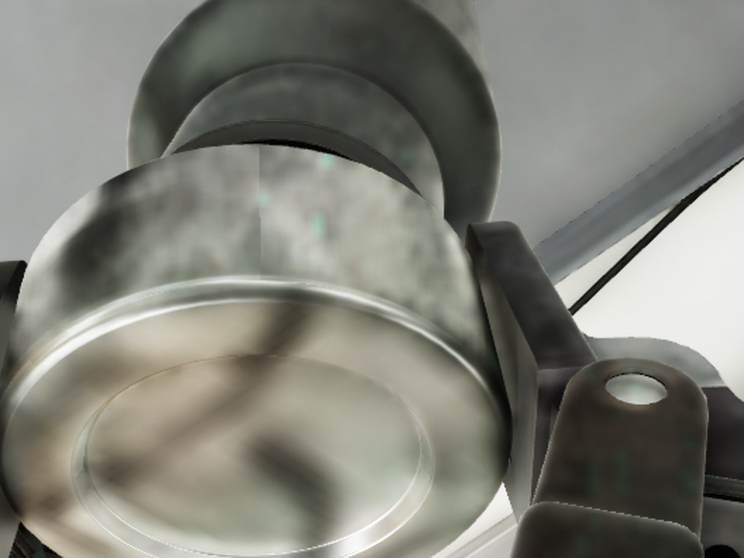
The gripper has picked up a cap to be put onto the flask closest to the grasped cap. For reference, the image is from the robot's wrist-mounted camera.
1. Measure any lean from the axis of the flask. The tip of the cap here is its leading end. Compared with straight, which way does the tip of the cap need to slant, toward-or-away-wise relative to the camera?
Away from the camera
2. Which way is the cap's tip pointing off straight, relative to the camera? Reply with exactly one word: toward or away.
toward
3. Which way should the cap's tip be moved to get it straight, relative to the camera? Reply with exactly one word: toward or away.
away
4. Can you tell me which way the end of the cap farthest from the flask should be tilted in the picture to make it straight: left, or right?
Left
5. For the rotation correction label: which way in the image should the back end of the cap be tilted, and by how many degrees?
Left, 12°
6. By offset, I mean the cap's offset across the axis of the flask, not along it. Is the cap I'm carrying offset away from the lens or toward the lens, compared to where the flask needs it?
It's offset toward the lens.
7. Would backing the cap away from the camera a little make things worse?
No
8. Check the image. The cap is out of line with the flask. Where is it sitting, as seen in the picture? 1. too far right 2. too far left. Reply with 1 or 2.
2
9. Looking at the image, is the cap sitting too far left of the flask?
Yes
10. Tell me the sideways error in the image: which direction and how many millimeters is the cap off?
Left, 1.7 mm
